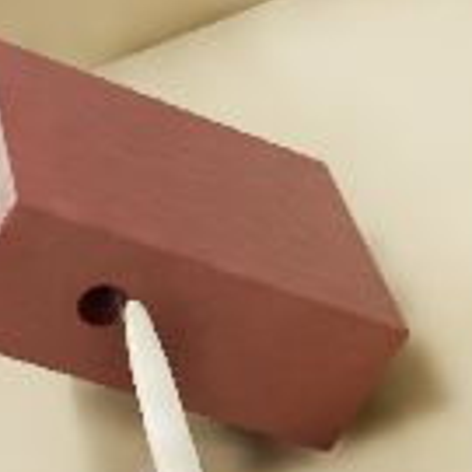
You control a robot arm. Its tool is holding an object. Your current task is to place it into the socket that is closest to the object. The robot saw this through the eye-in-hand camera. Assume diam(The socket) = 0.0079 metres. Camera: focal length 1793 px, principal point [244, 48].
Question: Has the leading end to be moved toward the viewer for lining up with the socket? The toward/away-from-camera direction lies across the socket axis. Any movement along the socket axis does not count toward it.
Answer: No
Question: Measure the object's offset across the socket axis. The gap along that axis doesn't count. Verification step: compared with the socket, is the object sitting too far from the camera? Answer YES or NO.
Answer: NO
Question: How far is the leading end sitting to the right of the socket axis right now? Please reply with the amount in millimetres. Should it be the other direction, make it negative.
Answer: 4
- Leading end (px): [132, 304]
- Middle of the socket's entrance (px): [103, 305]
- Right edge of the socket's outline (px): [128, 298]
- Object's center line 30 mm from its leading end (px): [168, 435]
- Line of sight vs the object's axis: 38°
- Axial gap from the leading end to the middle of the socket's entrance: 4 mm
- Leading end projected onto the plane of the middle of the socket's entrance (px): [127, 287]
